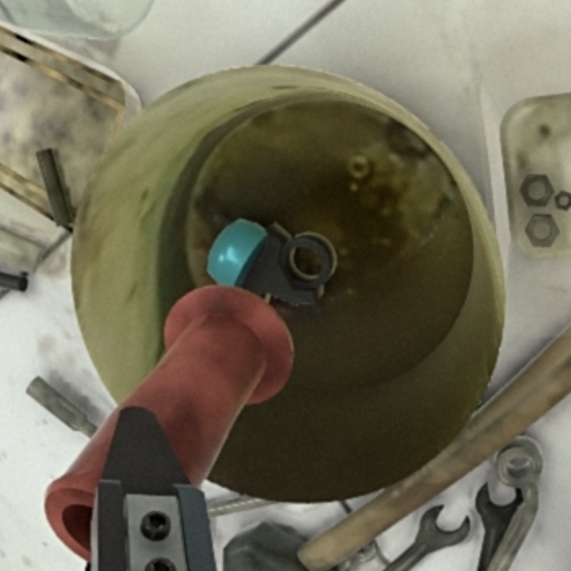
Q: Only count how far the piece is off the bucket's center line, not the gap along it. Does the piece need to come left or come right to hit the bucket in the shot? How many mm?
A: Right, 3.1 mm
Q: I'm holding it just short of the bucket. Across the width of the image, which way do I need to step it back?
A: To the right.
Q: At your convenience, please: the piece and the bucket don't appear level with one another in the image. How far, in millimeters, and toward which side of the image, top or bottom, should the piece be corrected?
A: Toward the top, 6.0 mm
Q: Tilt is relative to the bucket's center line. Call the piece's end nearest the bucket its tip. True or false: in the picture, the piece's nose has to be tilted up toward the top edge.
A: False
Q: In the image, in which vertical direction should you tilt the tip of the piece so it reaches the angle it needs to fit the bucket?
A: Down
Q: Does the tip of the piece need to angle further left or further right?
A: Further right
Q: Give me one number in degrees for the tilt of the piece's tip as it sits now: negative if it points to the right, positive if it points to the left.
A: +3°
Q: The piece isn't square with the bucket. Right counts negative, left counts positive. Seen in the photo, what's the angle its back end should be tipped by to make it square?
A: 3°
